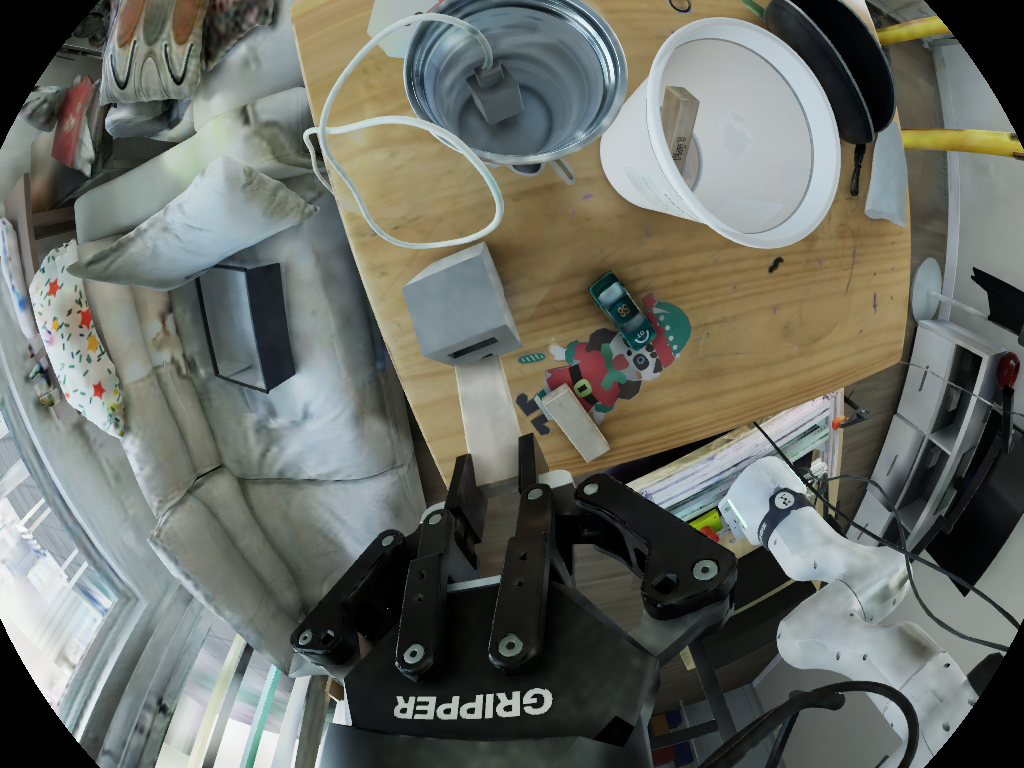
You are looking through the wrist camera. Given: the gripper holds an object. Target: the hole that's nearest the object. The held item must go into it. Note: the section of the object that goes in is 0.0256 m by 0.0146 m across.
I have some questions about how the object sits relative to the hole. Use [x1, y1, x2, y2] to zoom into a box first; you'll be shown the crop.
[340, 270, 610, 540]
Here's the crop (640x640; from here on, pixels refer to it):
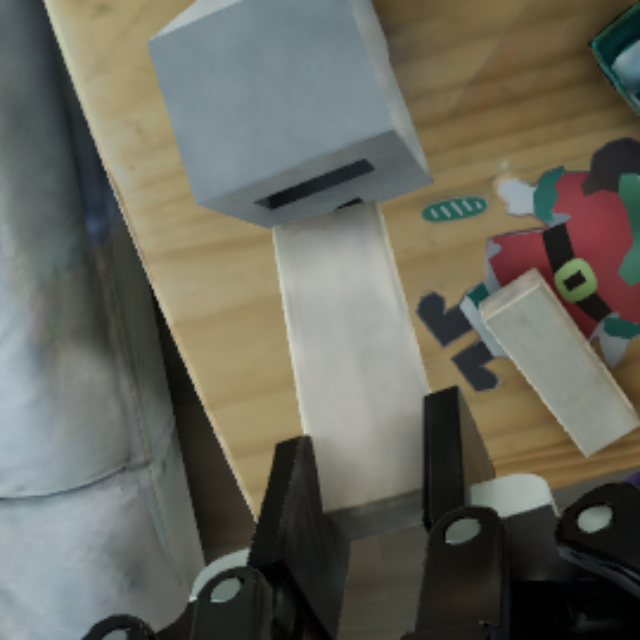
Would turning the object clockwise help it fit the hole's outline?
No.
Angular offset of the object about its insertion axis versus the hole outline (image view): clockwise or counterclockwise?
clockwise
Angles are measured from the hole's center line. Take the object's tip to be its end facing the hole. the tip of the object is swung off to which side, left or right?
right
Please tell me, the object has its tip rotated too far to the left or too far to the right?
Too far to the right.
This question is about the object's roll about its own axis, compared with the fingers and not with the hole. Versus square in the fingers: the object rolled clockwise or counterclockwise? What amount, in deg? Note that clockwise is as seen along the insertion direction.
Clockwise, 11°
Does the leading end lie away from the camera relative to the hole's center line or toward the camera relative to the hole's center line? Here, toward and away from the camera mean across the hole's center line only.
Away
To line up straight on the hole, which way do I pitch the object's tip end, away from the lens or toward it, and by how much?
Toward the lens, 37°
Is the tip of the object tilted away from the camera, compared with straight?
Yes
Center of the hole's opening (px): [316, 185]
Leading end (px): [330, 232]
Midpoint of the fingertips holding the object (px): [385, 456]
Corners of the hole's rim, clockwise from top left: [252, 202], [364, 158], [376, 169], [272, 210]
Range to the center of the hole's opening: 20.7 cm
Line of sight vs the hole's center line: 78°
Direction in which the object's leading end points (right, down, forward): [-0.20, -0.72, 0.67]
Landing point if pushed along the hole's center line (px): [318, 196]
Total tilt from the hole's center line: 37°
